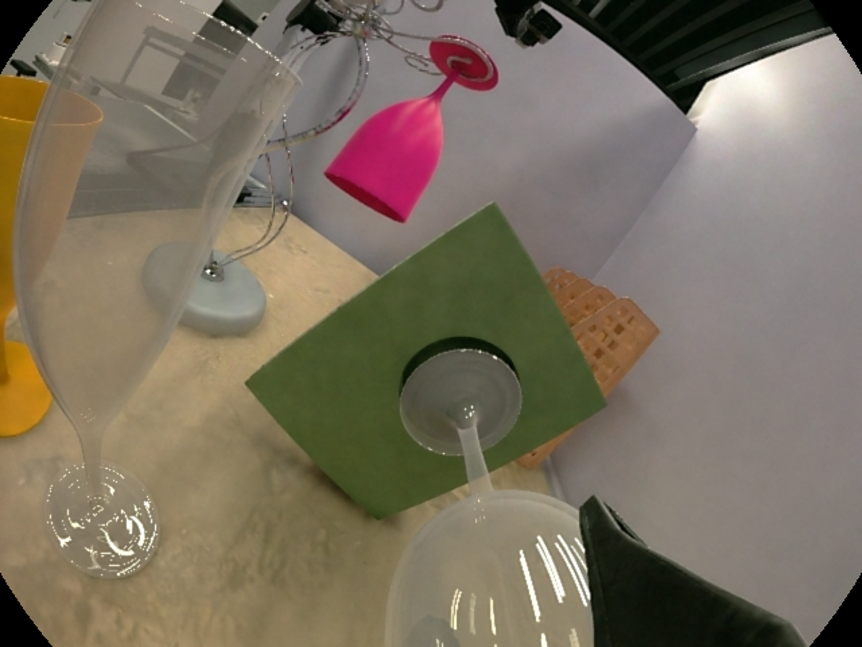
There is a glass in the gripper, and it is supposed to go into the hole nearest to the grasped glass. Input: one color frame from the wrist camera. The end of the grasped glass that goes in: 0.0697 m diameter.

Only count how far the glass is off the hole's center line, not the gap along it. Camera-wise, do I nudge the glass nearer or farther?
nearer
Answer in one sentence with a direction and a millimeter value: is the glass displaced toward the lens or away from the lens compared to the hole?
It is displaced 4.0 mm away from the lens.
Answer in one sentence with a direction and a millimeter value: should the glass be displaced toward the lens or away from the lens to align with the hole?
It should be displaced 4.0 mm toward the lens.
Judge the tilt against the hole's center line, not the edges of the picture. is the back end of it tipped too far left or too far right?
right
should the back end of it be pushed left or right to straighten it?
left
